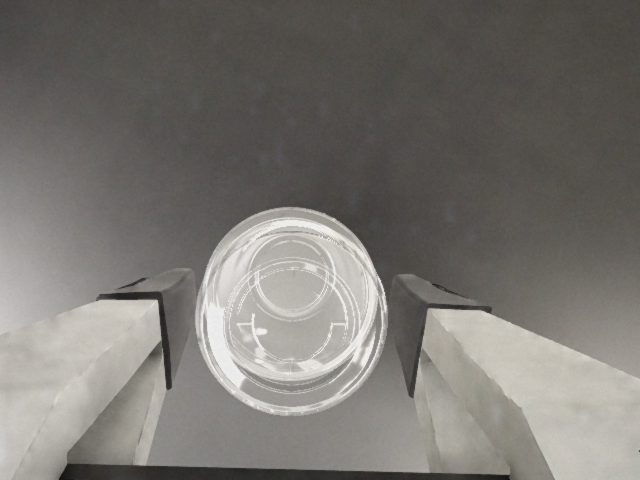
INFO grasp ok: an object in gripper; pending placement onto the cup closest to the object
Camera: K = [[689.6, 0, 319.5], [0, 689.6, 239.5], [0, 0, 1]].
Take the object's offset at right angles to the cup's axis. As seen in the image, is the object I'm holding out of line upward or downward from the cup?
downward
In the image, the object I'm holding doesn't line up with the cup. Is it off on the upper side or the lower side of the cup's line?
lower
